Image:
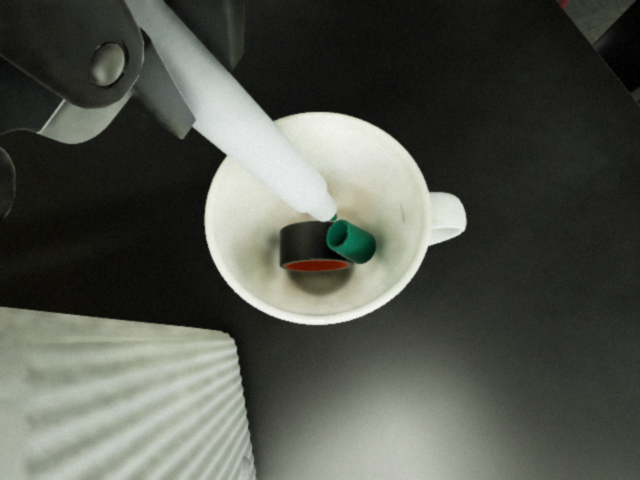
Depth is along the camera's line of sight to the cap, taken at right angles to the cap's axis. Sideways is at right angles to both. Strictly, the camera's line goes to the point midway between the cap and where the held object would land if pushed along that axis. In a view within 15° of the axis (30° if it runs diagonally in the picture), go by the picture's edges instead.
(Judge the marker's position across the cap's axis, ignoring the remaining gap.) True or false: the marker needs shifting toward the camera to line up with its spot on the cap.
False
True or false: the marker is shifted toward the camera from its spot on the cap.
True
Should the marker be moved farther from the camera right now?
Yes
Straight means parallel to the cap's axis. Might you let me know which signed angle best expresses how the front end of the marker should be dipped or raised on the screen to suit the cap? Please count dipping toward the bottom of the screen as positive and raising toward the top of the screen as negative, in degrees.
-7°
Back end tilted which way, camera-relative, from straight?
Toward the camera.
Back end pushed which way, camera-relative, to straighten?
Away from the camera.
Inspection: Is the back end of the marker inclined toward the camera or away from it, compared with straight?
The back end is inclined 8° toward the camera.
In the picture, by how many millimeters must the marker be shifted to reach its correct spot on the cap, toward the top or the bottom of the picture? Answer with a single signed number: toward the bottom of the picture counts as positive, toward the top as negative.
+5.8 mm
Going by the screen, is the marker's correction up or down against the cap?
The correction is down on the screen.
